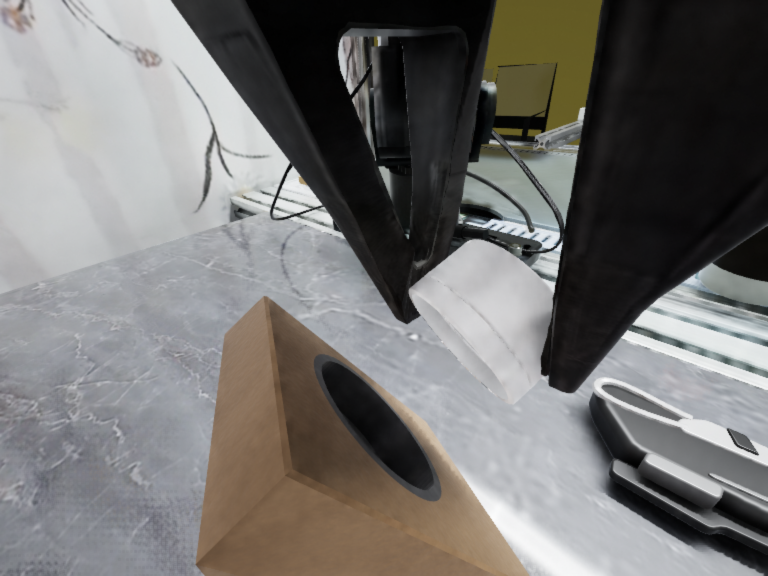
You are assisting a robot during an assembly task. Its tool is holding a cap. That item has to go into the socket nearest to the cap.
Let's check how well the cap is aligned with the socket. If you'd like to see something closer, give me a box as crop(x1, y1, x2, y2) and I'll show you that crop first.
crop(190, 166, 600, 576)
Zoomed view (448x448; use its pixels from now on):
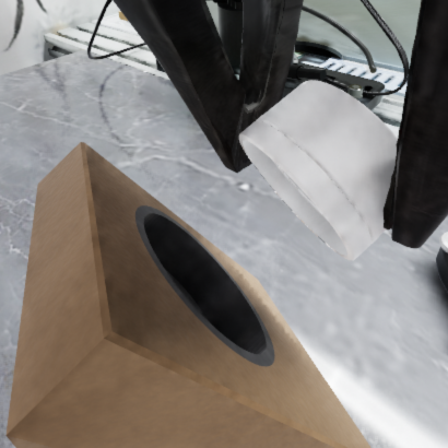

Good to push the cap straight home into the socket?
No. Swing the cap's back end 3 degrees toward the top of the picture and 5 degrees to the near side, pivoting on its leading end. Move the cap 2.1 mm to the far side. Then guide it straight in.

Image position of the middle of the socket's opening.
(205, 276)

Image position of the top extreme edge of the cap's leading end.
(237, 137)

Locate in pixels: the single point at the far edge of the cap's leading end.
(283, 202)

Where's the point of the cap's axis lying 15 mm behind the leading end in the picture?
(347, 146)

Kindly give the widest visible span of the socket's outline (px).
181 px

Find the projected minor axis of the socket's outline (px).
46 px

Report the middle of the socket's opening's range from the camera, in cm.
7.9 cm

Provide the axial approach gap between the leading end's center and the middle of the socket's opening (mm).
23.1 mm

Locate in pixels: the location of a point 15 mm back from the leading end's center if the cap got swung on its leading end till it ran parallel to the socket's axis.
(345, 141)

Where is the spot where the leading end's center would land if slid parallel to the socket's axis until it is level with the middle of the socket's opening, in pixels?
(205, 280)
